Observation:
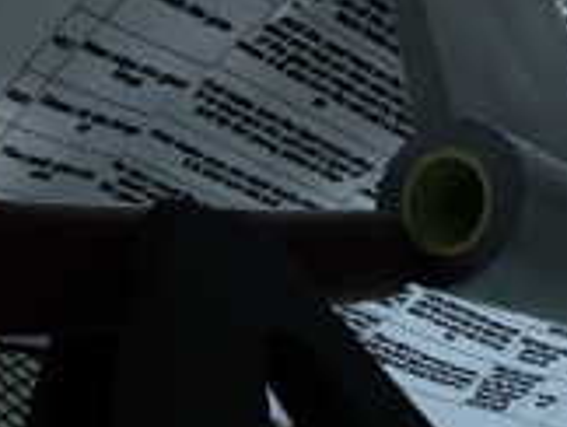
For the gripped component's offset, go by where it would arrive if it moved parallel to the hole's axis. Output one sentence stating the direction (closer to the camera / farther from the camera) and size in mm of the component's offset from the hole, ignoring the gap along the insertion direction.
The component is 5.4 mm farther from the camera.
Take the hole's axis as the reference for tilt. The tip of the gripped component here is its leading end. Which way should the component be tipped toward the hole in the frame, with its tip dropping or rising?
dropping
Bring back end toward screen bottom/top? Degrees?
Toward screen top, 11°
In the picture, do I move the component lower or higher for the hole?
Move it higher in the picture.
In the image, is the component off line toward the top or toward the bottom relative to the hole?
Toward the bottom
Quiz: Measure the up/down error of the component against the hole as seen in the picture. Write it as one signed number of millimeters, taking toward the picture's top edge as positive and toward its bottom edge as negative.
-9.0 mm
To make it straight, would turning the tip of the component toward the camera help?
Yes
